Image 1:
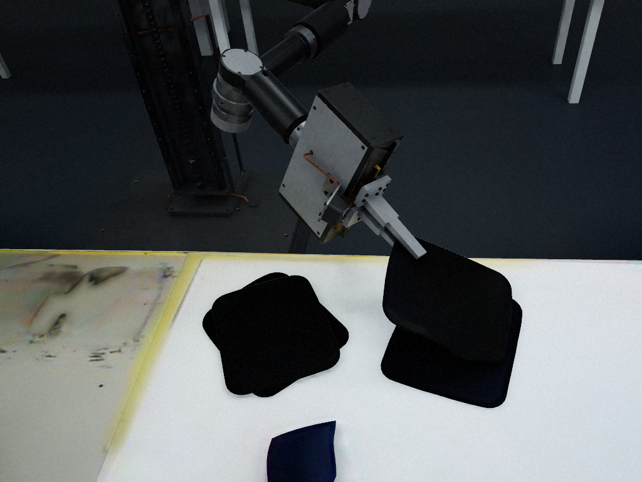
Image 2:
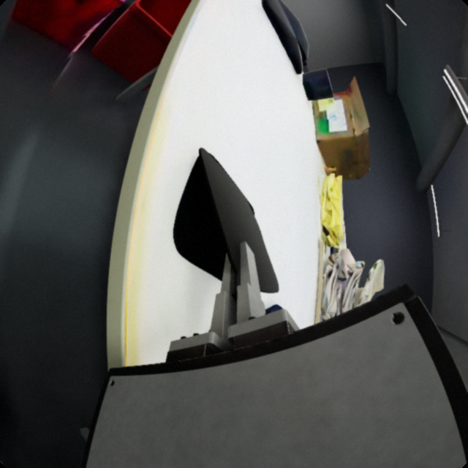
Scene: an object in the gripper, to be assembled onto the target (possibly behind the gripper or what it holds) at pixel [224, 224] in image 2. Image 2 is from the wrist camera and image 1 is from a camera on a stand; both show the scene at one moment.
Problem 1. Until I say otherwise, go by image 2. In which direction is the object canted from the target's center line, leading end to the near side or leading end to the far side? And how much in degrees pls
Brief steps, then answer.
Leading end at (242, 225)
10 mm back along its center line: (252, 220)
If it were straight, that would be at (252, 224)
The difference has a component of 1.0 px to the far side
At about 0.47 px/mm, that's 1.0 / 0.47 = 2.1 mm
Its back end leans asin(2.1 / 10) = 12° that way, so its leading end points to the near side
Final answer: near side, 12°

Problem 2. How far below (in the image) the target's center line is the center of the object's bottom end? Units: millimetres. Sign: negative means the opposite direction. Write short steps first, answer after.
Leading end at (242, 225), target at (224, 224)
Gap along the axis ≈ 33.0 mm
Pushed straight on, it lands at (213, 226)
Its miss has a component of 1.5 px toward the bottom of the picture
Scale that way ≈ 0.96 px/mm
Offset = 1.5 / 0.96 = 1.6 mm
Final answer: 1.6

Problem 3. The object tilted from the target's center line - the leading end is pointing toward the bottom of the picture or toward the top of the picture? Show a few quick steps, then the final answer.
Leading end at (242, 225)
10 mm back along its center line: (252, 220)
If it were straight, that would be at (252, 224)
The difference has a component of 4.2 px toward the top of the picture
At about 1.09 px/mm, that's 4.2 / 1.09 = 3.9 mm
Its back end leans asin(3.9 / 10) = 23° that way, so its leading end points toward the bottom of the picture
Final answer: down

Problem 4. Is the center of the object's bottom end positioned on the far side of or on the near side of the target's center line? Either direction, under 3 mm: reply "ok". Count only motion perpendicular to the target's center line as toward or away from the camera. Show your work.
Image 2: leading end at (242, 225), target at (224, 224)
Image 1: leading end at (449, 297), target at (454, 335)
Let g be the gap along the axis, d the offset away from image 2's camera, and s the offset downward in image 2
s ≈ 1.6 mm
In image 2 it looks 17.0 mm out along the axis: 0.84 g + 0.54 d = 17.0
In image 1 it looks 34.5 mm out along the axis: 0.62 g - 0.72 d - 0.3 s = 34.5
Solving: g = 33.1 mm, d = -20.1 mm
Final answer: near side
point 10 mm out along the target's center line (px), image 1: (455, 329)
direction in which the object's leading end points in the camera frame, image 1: [-0.32, 0.59, 0.74]
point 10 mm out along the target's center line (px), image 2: (232, 224)
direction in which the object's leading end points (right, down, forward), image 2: [-0.86, 0.42, 0.29]
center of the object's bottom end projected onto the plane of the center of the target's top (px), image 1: (446, 320)

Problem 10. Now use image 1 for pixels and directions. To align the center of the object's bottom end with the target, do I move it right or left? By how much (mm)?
right, 8.9 mm

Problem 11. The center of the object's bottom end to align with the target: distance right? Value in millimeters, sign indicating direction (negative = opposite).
8.9
